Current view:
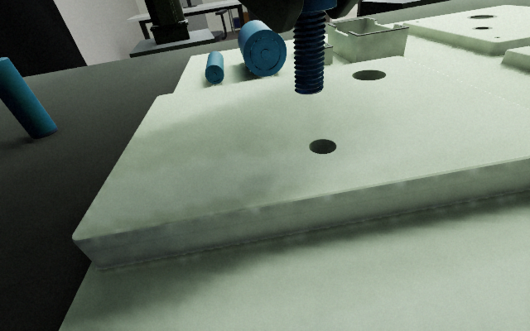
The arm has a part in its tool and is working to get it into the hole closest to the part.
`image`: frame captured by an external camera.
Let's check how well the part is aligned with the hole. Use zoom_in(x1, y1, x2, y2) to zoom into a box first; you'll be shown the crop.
zoom_in(180, 0, 450, 270)
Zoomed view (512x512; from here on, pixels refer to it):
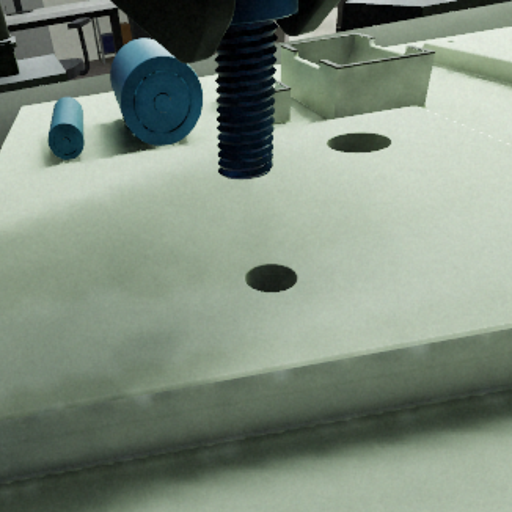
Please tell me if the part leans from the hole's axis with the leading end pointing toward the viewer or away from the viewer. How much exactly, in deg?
Toward, 1°
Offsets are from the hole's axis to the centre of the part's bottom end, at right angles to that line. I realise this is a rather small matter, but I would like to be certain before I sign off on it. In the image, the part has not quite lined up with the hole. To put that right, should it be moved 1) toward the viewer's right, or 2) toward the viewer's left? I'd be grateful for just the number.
1
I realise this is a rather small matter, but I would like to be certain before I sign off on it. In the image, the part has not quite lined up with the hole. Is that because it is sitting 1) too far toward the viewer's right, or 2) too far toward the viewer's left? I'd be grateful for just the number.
2
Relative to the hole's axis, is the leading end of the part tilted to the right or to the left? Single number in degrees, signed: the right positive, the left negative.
-1
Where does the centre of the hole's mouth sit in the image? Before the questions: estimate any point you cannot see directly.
(270, 277)
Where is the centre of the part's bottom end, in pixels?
(245, 170)
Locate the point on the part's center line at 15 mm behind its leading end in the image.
(245, 62)
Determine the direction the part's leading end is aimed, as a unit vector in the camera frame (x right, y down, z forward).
[0.10, 0.80, 0.59]
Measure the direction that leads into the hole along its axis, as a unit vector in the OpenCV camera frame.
[0.12, 0.79, 0.60]
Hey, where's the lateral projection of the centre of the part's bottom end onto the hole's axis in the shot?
(272, 167)
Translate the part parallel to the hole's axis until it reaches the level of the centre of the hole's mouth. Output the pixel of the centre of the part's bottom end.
(247, 279)
